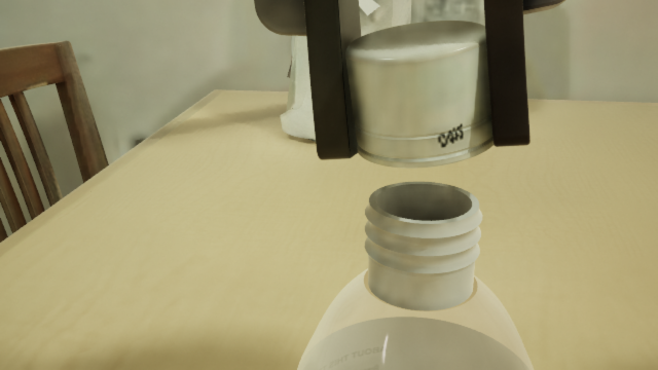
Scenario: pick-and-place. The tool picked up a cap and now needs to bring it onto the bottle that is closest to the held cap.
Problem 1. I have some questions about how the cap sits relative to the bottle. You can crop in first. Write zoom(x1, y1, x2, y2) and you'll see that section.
zoom(340, 0, 610, 270)
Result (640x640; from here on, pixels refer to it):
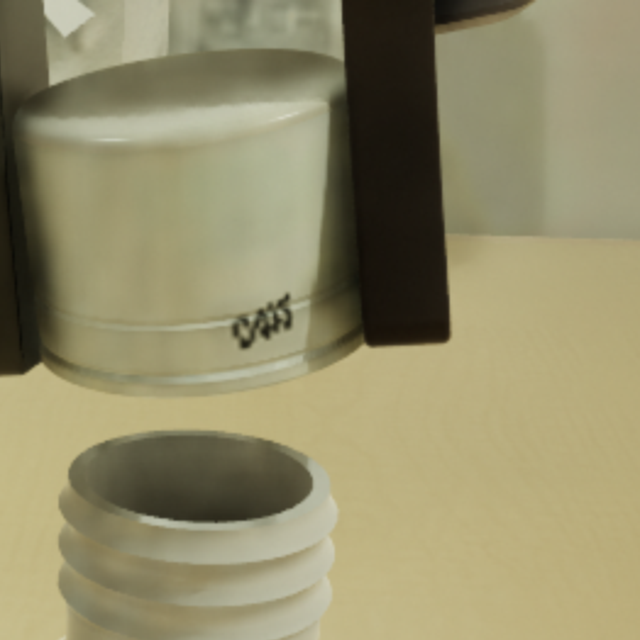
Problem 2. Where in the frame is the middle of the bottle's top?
[198, 476]
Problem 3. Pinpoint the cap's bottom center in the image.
[205, 329]
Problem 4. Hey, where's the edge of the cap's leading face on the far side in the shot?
[206, 272]
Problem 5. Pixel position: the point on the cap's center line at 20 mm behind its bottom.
[184, 124]
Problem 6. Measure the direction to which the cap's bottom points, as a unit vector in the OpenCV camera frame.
[0.15, 0.90, 0.41]
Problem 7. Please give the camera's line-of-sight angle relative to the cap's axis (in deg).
68°
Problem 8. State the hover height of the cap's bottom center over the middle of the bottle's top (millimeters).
13.7 mm
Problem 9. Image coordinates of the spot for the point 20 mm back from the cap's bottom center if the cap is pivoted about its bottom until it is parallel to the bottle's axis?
[215, 118]
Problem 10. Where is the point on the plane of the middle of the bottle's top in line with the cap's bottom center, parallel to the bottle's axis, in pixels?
[199, 463]
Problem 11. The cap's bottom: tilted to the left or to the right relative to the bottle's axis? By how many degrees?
Right, 8°
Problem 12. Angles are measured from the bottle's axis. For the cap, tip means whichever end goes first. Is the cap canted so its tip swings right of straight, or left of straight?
Right
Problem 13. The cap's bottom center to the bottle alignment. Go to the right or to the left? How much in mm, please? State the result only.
Left, 0.1 mm
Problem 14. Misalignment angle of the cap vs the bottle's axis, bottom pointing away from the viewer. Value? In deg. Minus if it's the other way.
4
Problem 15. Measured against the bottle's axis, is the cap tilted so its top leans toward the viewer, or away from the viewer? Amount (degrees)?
Toward, 4°
